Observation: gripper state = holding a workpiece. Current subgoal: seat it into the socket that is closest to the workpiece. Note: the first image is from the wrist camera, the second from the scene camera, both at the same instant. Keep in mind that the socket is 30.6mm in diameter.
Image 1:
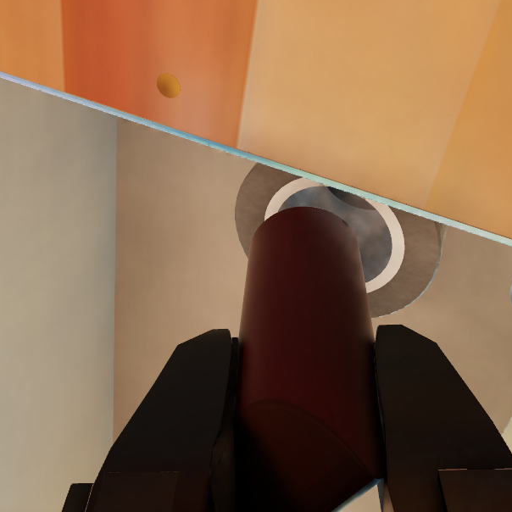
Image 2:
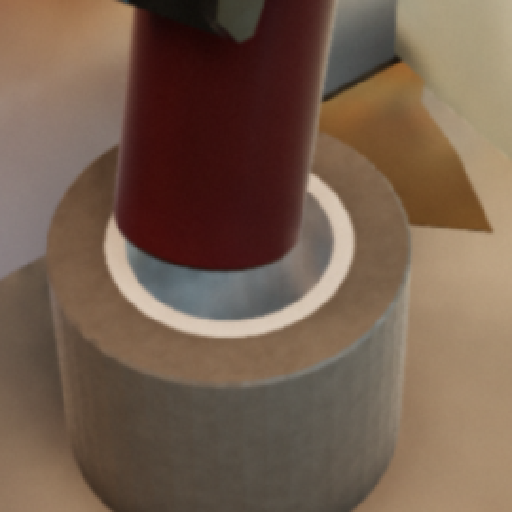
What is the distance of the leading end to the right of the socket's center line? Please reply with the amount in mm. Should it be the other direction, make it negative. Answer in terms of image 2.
-3.2

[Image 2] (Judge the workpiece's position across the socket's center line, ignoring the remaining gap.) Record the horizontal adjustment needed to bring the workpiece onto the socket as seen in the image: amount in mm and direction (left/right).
3.2 mm right

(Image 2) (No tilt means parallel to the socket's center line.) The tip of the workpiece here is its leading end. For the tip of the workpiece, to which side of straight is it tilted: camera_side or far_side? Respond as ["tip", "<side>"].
["tip", "camera_side"]

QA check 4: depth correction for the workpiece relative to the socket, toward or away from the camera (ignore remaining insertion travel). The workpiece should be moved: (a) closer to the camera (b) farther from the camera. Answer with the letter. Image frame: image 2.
b

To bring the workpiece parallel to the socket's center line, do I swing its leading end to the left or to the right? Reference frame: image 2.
Right

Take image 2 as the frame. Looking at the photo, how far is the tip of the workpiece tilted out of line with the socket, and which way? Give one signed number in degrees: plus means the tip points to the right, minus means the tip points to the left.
-8°
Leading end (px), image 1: (304, 253)
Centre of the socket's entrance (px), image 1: (331, 238)
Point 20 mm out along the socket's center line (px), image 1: (308, 287)
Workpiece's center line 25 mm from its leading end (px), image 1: (305, 315)
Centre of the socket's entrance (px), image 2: (229, 240)
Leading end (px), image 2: (207, 223)
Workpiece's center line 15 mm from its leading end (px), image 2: (218, 131)
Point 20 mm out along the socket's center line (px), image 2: (227, 146)
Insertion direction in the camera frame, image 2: [-0.05, 0.66, 0.75]
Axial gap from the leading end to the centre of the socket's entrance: 7.9 mm
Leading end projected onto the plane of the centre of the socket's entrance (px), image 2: (208, 260)
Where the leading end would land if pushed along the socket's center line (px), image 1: (313, 235)

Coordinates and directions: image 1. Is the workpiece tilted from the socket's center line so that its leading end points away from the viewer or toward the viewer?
Away

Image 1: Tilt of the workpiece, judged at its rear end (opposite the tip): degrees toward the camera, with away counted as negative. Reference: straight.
12°

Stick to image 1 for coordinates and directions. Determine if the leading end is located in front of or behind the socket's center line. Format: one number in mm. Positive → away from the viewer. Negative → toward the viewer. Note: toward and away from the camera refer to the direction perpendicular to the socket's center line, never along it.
1.9

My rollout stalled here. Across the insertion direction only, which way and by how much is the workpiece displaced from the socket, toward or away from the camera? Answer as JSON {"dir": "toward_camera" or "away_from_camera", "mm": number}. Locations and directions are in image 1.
{"dir": "away_from_camera", "mm": 1.9}
